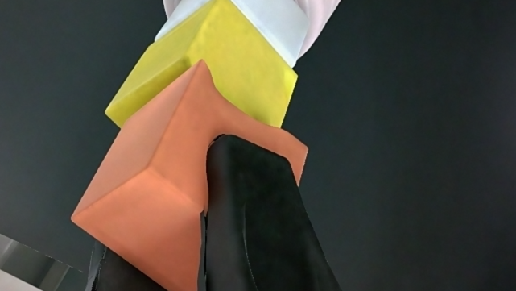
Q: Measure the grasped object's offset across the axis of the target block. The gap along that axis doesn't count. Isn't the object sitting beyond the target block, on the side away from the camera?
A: No

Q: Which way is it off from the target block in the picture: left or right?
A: Right

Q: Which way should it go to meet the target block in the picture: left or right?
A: Left

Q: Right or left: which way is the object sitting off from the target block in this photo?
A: right

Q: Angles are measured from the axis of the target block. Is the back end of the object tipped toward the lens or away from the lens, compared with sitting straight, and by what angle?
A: Away from the lens, 2°

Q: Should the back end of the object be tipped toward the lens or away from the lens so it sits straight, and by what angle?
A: Toward the lens, 2°

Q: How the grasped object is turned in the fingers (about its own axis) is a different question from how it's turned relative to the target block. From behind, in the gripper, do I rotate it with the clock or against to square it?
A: with

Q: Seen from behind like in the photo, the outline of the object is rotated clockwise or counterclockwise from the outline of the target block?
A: counterclockwise

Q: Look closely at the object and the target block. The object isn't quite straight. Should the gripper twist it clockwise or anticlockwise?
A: clockwise
